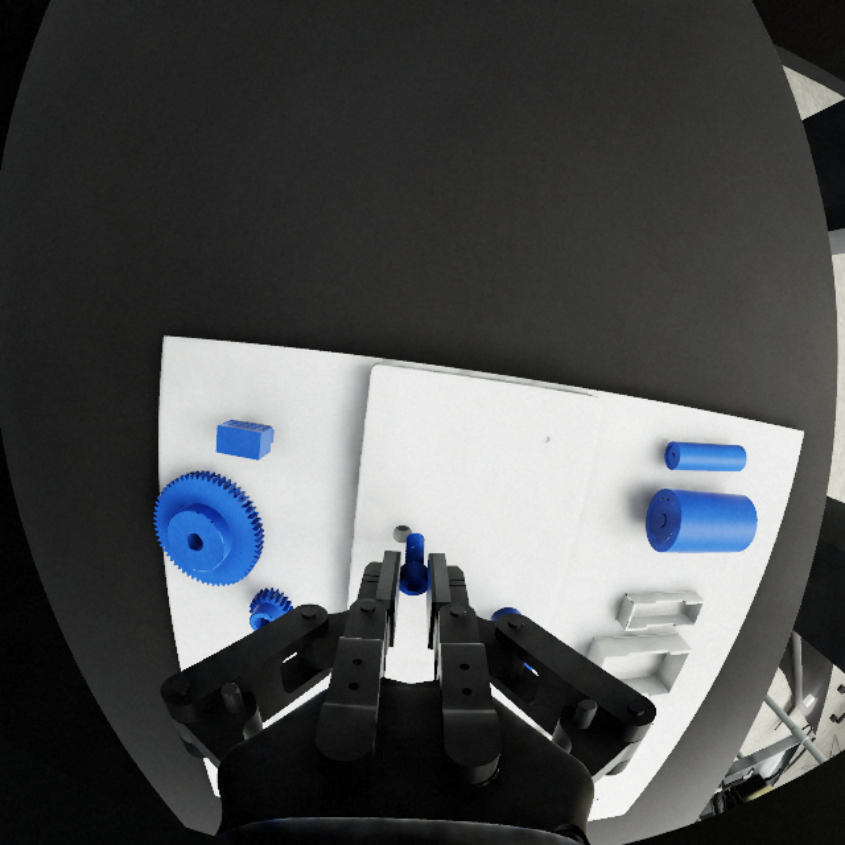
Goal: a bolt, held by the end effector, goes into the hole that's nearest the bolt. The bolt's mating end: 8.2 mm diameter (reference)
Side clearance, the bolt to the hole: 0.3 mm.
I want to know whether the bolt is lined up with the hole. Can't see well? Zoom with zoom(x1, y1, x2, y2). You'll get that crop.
zoom(340, 490, 480, 630)
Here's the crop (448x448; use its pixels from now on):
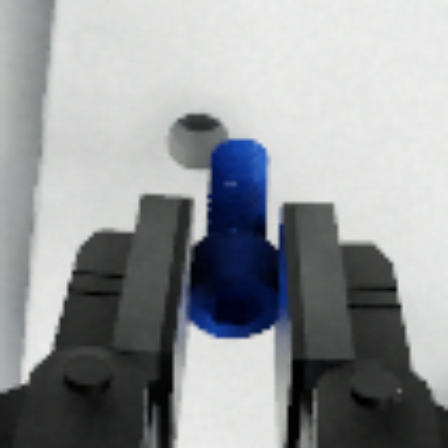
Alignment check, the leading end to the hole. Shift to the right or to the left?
Left
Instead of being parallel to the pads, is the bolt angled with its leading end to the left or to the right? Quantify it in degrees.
0.2 deg right
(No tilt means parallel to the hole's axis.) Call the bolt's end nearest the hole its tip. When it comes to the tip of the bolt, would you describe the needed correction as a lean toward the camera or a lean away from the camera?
Away
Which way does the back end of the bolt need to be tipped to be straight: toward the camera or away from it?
The back end needs to be tipped toward the camera.
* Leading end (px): (239, 157)
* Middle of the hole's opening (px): (197, 142)
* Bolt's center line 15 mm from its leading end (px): (236, 234)
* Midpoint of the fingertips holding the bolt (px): (233, 288)
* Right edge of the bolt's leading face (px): (269, 159)
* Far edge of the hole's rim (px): (196, 170)
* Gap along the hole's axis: 5 mm
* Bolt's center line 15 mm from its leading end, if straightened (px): (239, 205)
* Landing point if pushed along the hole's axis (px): (239, 144)
